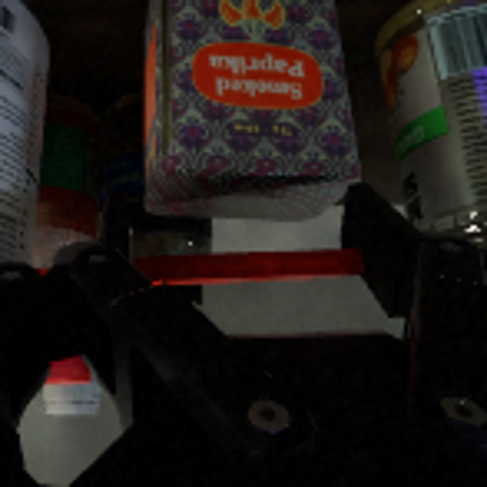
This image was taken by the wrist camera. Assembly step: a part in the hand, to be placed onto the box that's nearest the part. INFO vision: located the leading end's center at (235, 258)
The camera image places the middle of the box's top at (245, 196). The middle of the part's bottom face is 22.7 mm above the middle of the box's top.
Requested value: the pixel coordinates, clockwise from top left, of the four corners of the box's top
(157, 164), (371, 173), (313, 221), (143, 215)

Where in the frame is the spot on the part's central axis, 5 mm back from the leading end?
(236, 275)

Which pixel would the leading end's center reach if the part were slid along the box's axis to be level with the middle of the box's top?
(231, 188)

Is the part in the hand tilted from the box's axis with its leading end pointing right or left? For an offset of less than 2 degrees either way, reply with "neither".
neither

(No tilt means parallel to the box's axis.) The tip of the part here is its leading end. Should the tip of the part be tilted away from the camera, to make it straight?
Yes

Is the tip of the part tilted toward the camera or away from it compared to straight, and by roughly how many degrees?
Toward the camera, 11°

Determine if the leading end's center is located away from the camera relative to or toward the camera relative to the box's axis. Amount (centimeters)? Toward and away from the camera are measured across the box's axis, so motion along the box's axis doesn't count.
Unclear from this view: probably between 1.2 cm toward and 0.1 cm away. A closer look or another angle would help.

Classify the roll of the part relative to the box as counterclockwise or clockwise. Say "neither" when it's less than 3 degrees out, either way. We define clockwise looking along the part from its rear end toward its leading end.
neither
